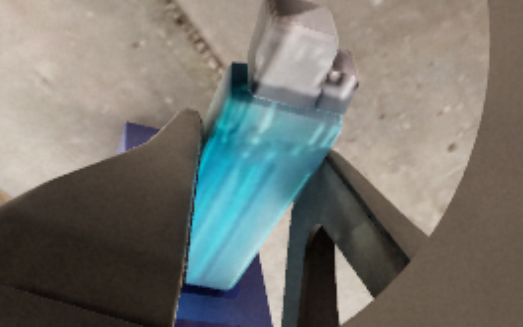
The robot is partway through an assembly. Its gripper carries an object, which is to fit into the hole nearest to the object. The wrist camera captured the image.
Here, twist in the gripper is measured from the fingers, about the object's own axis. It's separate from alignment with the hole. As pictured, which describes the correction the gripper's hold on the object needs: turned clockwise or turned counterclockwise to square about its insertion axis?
It needs to be turned clockwise.
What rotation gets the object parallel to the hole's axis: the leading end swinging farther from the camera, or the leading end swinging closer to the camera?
closer
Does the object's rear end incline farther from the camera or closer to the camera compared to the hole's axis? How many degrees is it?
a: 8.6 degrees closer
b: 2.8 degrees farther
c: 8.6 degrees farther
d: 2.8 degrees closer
a
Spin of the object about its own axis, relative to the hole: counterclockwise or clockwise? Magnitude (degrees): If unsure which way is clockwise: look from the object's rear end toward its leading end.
clockwise, 2.1 degrees
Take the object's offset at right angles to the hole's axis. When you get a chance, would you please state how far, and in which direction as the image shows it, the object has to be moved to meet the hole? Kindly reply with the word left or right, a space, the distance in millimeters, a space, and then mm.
right 1.6 mm
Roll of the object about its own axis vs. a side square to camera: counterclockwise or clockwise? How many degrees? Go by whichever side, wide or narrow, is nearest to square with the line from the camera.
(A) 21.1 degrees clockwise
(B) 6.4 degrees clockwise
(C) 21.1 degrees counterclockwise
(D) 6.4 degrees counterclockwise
C
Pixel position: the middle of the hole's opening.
(195, 274)
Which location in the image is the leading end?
(190, 270)
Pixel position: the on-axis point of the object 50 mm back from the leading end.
(252, 144)
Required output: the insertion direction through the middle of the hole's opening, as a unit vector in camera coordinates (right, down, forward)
[-0.35, 0.73, 0.58]
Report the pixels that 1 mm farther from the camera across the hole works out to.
2.7
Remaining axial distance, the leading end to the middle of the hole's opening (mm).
1.1 mm
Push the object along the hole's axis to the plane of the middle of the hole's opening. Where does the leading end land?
(189, 272)
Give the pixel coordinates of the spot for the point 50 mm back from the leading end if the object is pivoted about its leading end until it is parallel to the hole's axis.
(262, 126)
